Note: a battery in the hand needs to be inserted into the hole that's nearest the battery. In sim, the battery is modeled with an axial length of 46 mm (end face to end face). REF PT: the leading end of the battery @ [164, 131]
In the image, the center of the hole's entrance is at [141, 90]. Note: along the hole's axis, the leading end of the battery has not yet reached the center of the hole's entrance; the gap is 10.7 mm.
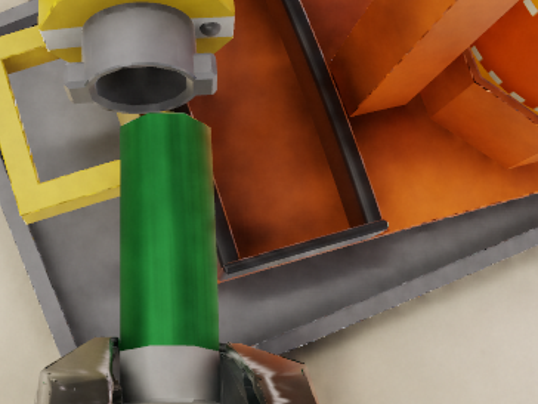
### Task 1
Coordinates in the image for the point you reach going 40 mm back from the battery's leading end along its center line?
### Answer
[169, 382]
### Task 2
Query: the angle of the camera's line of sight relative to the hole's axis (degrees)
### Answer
64°
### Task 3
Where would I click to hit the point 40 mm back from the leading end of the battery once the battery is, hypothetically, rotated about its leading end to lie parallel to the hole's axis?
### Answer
[177, 384]
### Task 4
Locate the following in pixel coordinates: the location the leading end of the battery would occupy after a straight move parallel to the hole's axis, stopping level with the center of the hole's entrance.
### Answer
[160, 72]
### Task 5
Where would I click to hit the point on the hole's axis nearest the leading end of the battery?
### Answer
[144, 147]
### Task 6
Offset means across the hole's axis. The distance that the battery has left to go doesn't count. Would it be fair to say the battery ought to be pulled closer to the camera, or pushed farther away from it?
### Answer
pushed
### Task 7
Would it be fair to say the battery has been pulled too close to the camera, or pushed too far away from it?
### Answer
pulled
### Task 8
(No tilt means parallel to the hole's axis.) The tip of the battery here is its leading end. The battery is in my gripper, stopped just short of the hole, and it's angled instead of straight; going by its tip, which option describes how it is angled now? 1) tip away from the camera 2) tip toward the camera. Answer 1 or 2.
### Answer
1
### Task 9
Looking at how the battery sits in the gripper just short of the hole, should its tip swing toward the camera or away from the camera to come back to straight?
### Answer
Its tip should swing 5° toward the camera.
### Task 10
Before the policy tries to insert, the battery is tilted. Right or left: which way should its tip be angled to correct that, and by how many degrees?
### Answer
Left, 2 degrees
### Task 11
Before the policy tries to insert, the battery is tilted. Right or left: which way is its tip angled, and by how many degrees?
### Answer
Right, 2 degrees
